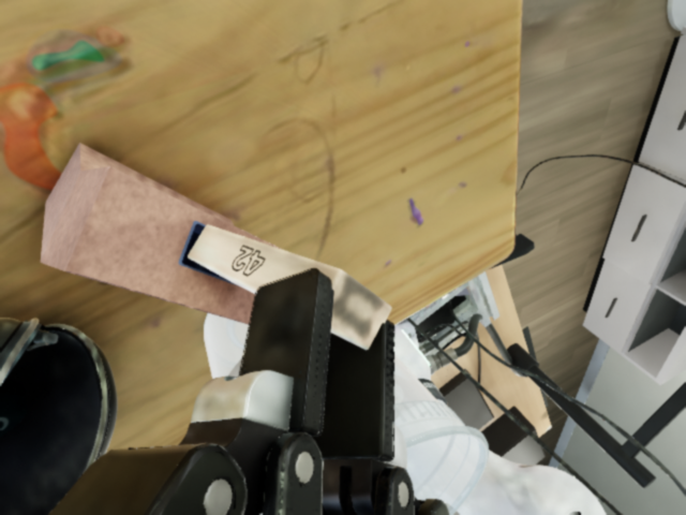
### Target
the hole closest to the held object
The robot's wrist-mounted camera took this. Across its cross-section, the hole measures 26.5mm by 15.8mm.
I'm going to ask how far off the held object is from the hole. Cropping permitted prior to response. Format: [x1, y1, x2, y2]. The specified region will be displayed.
[40, 100, 370, 430]
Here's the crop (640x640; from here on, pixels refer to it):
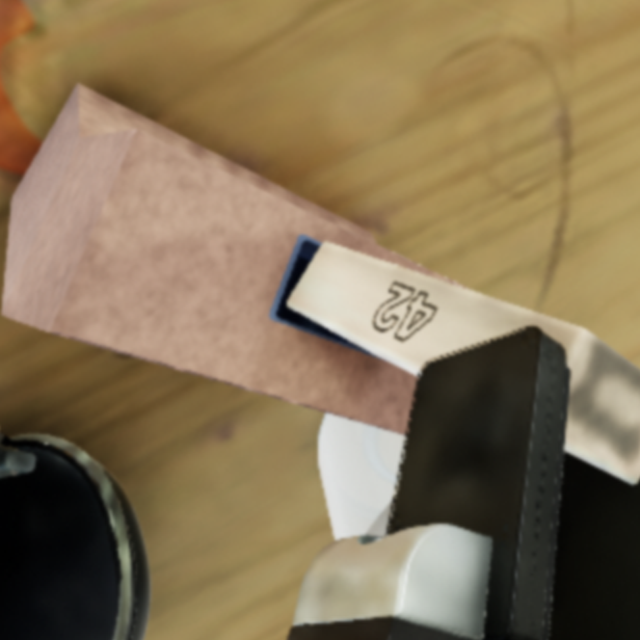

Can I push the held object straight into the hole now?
No. Tilt the held object's tail end 7° up in the image and 3° away from the camera, pivoting on its leading end. Roll it 8° counterclockwise, as seen from its tail end. Then slide it straight in.

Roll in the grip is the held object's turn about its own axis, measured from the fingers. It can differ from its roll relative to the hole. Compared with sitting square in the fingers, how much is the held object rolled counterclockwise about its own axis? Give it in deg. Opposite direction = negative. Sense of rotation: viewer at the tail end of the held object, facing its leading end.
1
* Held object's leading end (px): [354, 301]
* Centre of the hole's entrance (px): [347, 301]
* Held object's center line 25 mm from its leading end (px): [420, 330]
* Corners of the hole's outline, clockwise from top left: [303, 238], [411, 287], [387, 357], [274, 316]
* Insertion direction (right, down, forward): [-0.73, -0.09, 0.68]
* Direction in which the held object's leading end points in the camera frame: [-0.67, -0.20, 0.72]
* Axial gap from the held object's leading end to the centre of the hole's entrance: 2.3 mm
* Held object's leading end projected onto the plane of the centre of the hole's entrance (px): [348, 300]
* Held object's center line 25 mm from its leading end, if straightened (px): [430, 313]
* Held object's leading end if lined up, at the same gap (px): [353, 301]
